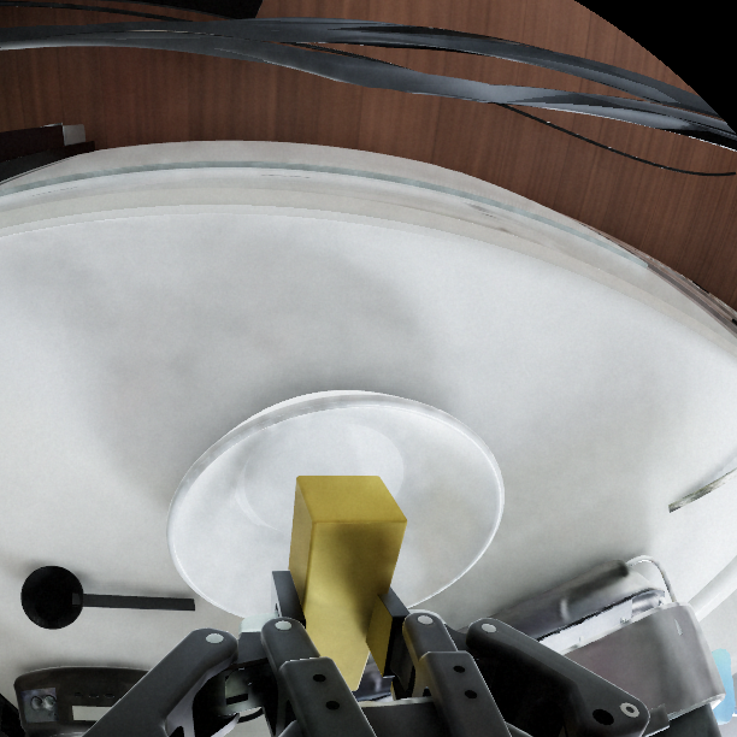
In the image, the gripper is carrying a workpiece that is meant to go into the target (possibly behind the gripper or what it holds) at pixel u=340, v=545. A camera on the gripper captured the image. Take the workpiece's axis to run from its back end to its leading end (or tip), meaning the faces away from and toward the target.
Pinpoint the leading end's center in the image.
[324, 571]
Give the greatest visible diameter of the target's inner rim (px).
322
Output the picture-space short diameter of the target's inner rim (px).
212
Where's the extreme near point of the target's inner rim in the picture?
[316, 412]
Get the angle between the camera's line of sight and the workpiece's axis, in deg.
42
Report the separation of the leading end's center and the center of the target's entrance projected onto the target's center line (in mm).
11
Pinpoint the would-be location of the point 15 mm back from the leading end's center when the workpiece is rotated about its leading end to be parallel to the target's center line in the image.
[330, 605]
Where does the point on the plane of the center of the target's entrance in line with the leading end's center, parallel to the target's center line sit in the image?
[320, 548]
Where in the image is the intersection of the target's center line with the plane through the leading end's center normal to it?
[345, 568]
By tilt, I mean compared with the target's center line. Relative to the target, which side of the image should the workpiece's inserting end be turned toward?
Right
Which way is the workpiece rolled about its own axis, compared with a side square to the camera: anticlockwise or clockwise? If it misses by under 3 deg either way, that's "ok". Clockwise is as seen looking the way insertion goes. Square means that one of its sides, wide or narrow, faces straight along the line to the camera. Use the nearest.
Clockwise
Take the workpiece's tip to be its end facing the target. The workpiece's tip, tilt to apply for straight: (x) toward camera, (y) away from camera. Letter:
x
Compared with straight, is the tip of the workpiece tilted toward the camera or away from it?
The tip is tilted 13° away from the camera.
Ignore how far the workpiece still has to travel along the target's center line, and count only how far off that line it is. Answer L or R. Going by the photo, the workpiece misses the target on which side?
L
